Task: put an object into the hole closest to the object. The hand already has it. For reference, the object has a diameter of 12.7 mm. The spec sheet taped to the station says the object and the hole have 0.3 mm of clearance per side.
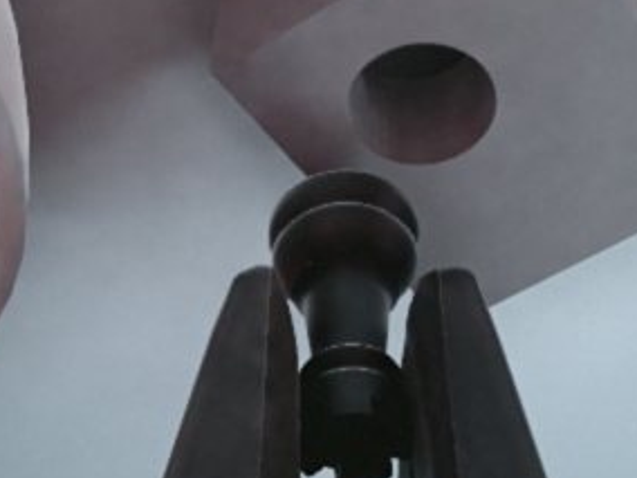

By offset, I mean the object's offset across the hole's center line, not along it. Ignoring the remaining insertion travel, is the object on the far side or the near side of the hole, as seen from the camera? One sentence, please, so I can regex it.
It is on the far side.

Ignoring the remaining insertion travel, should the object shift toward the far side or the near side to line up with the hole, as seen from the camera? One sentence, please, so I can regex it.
It should shift toward the near side.

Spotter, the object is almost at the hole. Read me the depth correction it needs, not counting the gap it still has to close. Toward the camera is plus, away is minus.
+5 mm

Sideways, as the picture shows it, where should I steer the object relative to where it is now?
Further right

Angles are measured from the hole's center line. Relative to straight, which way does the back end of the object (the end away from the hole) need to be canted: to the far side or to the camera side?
Camera side
